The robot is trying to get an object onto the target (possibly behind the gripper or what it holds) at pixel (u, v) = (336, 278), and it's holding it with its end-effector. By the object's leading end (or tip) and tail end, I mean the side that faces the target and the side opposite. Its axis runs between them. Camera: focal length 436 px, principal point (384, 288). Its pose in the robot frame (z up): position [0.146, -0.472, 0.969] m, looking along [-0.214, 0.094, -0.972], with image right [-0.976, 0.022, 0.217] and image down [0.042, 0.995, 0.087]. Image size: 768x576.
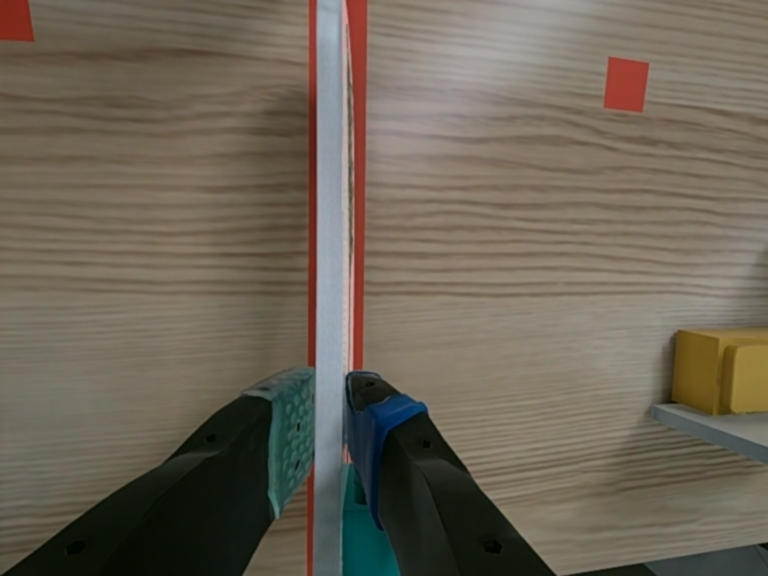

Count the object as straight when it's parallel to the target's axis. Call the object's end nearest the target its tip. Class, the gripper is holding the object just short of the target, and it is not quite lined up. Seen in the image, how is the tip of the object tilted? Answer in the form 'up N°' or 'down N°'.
down 8°
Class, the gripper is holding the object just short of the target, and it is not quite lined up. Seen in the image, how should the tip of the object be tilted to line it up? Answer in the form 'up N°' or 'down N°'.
up 8°
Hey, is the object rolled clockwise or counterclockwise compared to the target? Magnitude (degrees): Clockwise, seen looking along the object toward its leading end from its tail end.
0°
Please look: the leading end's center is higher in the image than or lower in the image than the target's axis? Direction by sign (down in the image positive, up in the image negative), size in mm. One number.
-0.3
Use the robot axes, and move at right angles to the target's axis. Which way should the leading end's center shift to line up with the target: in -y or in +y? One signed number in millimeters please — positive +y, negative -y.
0.2
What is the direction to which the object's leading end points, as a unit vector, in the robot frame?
[-0.18, 0.14, -0.97]
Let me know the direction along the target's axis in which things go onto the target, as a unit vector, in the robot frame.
[0.00, 0.00, -1.00]
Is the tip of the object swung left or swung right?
It's swung right.
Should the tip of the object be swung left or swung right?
It should be swung left.
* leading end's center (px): (344, 280)
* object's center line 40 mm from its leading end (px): (334, 268)
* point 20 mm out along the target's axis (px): (343, 282)
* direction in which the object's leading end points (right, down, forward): [-0.03, 0.05, 1.00]
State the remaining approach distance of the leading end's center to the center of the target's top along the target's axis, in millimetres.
Hard to tell when looking along the axis: about 9 to 25 mm. A side view would settle it.
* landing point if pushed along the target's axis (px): (339, 277)
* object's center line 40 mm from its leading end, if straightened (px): (365, 291)
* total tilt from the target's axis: 13°
